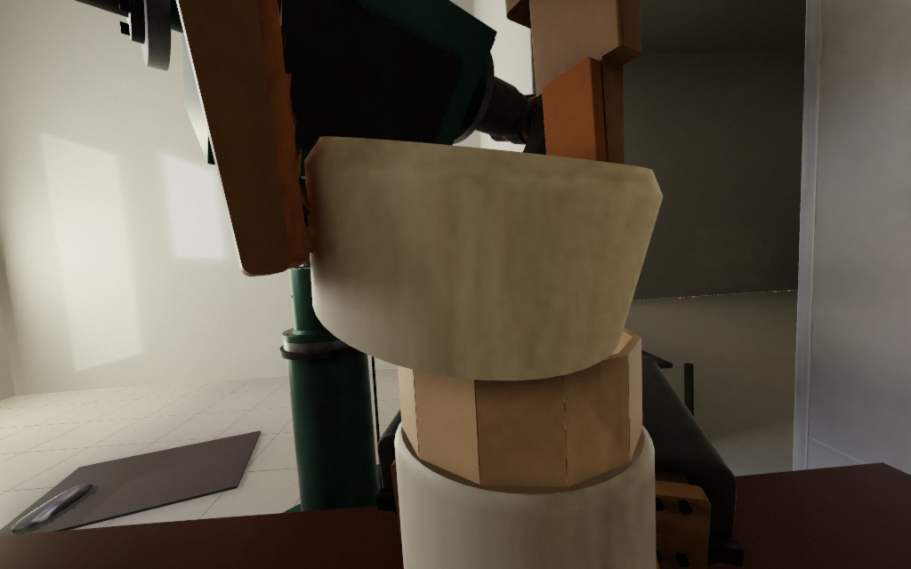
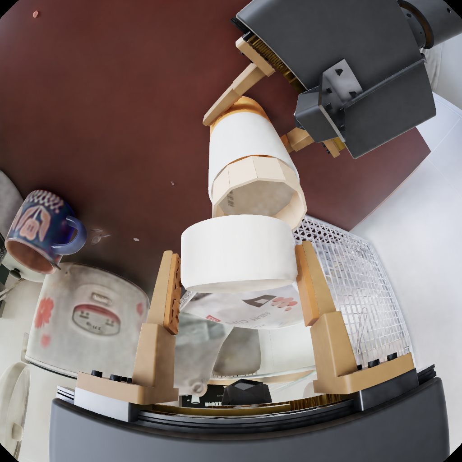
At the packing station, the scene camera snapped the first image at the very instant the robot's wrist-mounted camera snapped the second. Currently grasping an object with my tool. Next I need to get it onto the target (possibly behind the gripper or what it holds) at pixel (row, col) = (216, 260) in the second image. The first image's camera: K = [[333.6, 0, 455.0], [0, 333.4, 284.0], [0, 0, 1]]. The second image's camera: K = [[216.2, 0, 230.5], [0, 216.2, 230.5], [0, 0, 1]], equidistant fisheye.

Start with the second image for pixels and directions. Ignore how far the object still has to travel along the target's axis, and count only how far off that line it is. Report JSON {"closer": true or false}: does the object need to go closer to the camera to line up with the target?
{"closer": true}

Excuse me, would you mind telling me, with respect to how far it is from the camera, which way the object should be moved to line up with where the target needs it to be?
Nearer the camera

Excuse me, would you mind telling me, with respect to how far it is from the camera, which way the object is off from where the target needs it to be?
Too far from the camera

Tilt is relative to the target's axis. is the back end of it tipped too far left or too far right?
left

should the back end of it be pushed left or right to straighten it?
right

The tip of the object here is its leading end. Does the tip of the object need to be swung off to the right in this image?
No.

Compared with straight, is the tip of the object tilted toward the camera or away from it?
The tip is tilted 18° toward the camera.

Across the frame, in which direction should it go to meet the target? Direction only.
right

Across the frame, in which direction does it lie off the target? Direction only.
left
